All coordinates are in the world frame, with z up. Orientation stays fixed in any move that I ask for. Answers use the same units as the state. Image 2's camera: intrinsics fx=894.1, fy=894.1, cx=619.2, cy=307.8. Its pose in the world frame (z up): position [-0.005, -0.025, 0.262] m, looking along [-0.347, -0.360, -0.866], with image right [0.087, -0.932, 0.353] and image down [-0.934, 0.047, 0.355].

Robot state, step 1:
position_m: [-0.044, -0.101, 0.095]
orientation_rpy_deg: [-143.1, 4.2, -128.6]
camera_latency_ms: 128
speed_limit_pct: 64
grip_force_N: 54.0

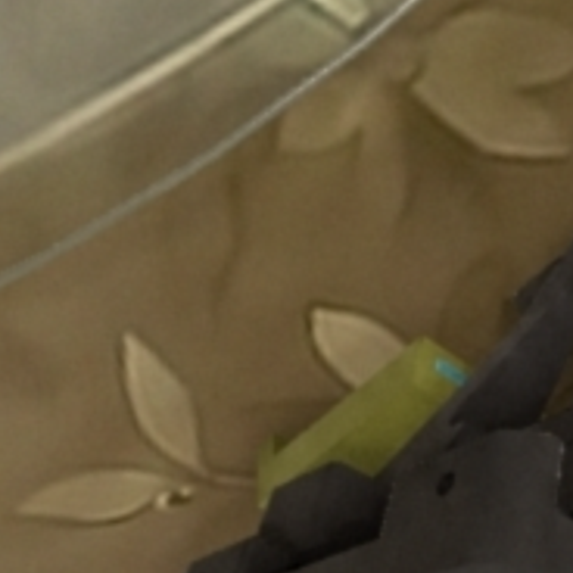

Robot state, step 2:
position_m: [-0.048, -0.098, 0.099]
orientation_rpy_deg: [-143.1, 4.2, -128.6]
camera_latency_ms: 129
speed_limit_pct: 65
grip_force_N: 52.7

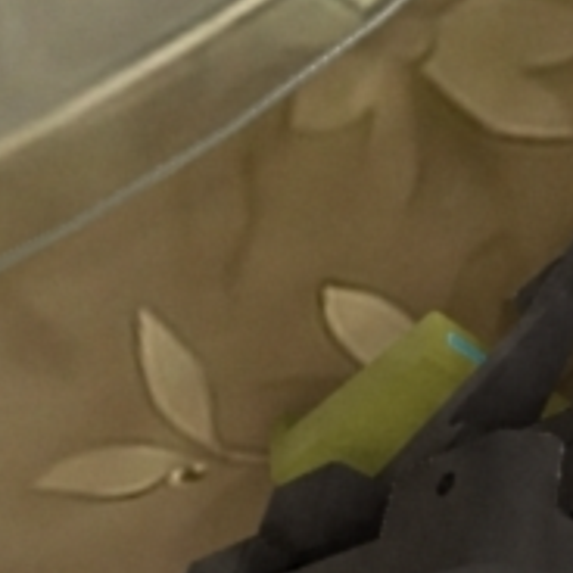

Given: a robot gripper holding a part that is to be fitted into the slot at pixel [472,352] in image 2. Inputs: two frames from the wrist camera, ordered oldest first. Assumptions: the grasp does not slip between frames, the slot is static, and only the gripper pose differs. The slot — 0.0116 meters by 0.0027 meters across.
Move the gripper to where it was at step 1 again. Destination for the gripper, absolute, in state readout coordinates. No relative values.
[-0.044, -0.101, 0.095]
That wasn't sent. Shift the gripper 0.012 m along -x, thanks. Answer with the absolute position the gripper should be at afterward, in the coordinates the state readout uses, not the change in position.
[-0.060, -0.098, 0.099]
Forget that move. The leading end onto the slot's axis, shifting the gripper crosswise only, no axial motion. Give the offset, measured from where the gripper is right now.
[0.000, 0.005, 0.006]
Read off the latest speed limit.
65%
